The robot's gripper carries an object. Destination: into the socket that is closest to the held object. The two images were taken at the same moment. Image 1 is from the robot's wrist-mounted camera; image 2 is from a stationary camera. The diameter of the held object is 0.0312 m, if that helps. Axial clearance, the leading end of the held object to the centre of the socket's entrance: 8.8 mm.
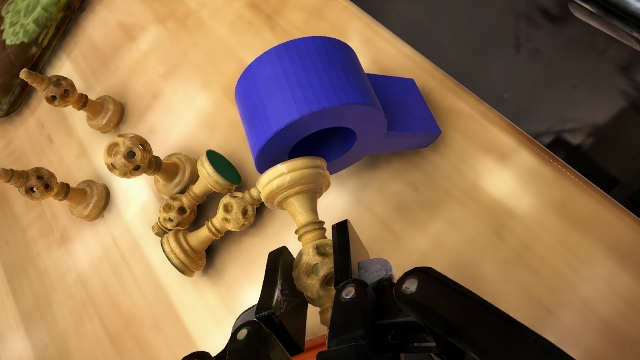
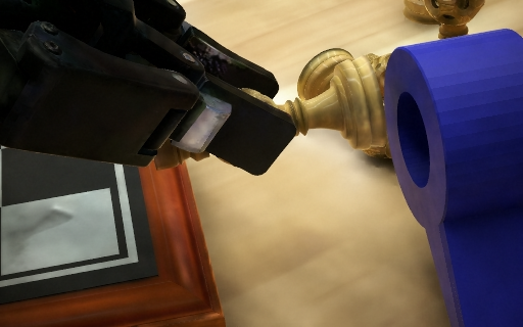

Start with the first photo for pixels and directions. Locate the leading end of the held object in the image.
[291, 174]
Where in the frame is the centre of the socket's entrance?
[322, 148]
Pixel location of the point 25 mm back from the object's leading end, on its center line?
[310, 228]
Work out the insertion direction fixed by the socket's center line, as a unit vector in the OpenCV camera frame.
[-0.32, -0.86, 0.41]
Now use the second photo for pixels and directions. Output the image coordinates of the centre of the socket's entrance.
[412, 139]
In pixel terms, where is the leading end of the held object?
[372, 101]
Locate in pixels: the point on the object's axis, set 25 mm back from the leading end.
[300, 117]
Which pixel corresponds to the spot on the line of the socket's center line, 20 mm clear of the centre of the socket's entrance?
[354, 150]
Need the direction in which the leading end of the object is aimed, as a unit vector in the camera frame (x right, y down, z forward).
[0.97, -0.22, 0.09]
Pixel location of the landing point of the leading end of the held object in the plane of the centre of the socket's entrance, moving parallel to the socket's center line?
[398, 96]
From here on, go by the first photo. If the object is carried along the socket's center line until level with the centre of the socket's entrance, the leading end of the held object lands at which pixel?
[285, 157]
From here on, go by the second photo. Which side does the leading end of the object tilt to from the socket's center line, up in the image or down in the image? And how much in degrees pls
2° up
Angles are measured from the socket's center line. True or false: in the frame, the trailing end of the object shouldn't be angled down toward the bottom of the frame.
True
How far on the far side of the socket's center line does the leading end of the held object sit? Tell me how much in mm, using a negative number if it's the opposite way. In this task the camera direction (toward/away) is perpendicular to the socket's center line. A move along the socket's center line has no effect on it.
+8
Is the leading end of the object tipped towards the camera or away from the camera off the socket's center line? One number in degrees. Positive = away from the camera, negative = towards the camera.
-3
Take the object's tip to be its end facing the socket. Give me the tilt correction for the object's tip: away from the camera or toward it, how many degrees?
Away from the camera, 3°
